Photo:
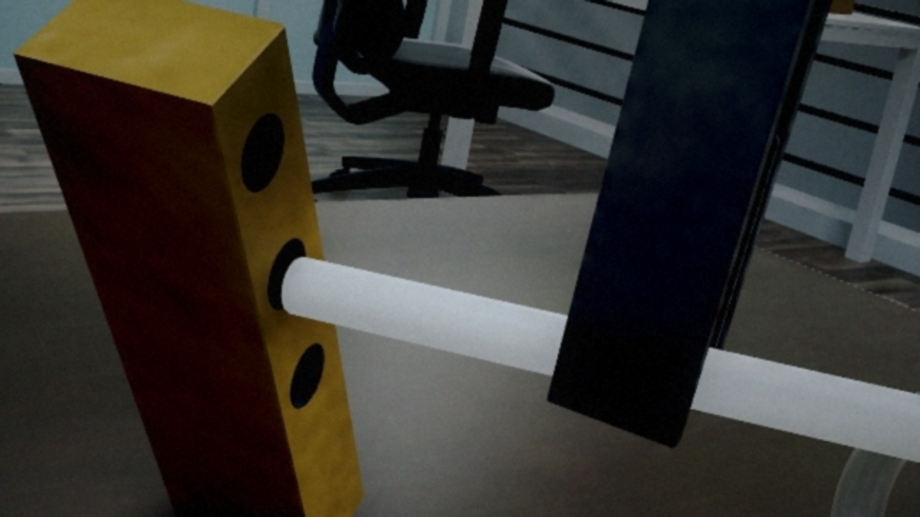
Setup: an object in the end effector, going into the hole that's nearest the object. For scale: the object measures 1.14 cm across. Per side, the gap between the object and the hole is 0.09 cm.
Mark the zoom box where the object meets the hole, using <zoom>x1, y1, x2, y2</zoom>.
<zoom>210, 160, 510, 460</zoom>
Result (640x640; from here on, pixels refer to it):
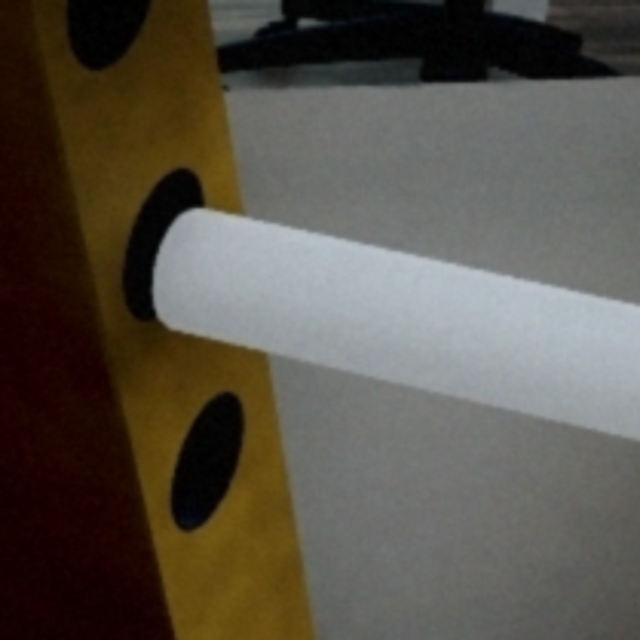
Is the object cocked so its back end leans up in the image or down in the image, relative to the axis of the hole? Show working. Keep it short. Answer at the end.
Leading end at [179, 266]
30 mm back along its center line: [478, 335]
If it were straight, that would be at [474, 357]
The difference has a component of 21.7 px up in the image
At about 11.37 px/mm, that's 21.7 / 11.37 = 1.9 mm
Its back end leans asin(1.9 / 30) = 4° that way, so its leading end points down in the image
So: up
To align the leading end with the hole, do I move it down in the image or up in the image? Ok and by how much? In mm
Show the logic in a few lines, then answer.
Leading end at [179, 266], hole at [164, 244]
Gap along the axis ≈ 1.9 mm
Pushed straight in, it lands at [161, 261]
Its miss has a component of 17.1 px down in the image
Scale that way ≈ 10.9 px/mm
Offset = 17.1 / 10.9 = 1.6 mm
So: 1.6 mm up
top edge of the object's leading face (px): [194, 206]
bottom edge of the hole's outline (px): [143, 313]
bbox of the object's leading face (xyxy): [148, 206, 209, 327]
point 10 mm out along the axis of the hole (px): [260, 273]
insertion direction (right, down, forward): [-0.91, -0.26, 0.32]
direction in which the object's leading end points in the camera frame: [-0.92, -0.20, 0.34]
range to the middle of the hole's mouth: 25.5 cm
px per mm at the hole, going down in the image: 10.9
